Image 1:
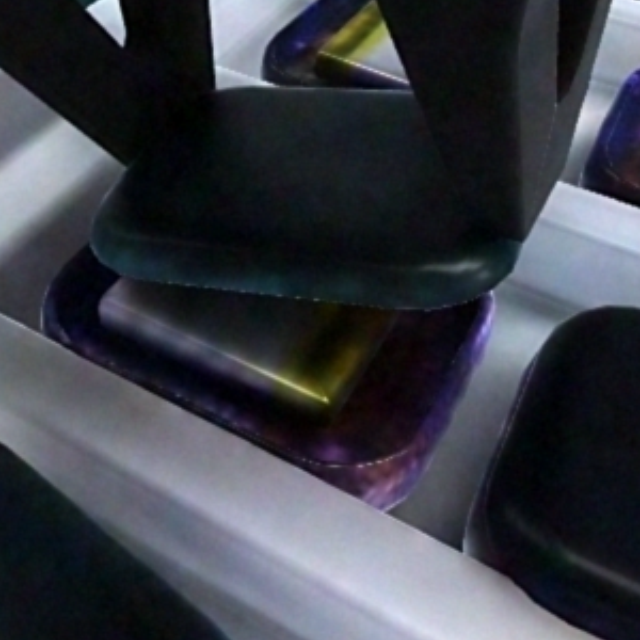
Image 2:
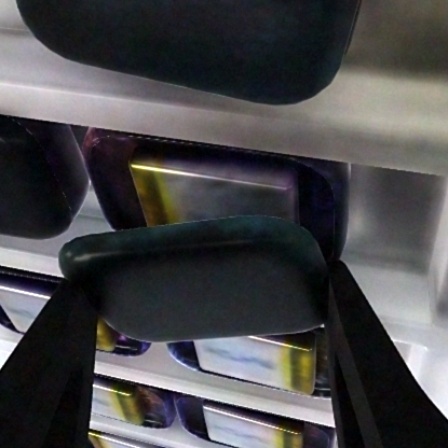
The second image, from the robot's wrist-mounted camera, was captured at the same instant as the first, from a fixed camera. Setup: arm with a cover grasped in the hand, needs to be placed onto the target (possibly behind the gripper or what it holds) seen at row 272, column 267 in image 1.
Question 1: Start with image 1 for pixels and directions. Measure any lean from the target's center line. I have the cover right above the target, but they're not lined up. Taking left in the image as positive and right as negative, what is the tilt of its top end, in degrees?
8.4°
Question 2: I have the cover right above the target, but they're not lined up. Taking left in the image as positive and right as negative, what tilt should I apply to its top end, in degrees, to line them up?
-8.4°
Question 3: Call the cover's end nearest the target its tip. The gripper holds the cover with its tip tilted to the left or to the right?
The tip is tilted to the right.
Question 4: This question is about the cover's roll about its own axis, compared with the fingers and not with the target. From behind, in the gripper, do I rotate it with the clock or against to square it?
with
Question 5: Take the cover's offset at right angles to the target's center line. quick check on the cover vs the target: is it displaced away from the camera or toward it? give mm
away from the camera, 6.7 mm
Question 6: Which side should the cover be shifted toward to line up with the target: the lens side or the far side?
the lens side
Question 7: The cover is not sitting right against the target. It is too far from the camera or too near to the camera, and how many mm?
Too far from the camera, by 6.7 mm.
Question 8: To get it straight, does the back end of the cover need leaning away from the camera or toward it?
Toward the camera
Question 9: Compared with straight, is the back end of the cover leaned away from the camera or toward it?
Away from the camera
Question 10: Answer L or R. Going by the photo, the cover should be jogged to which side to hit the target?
L
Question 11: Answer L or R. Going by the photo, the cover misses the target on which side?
R
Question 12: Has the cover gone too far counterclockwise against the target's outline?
Yes
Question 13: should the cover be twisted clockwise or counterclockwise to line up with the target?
clockwise
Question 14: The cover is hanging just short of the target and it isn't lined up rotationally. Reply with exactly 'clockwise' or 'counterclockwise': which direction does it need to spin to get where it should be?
clockwise
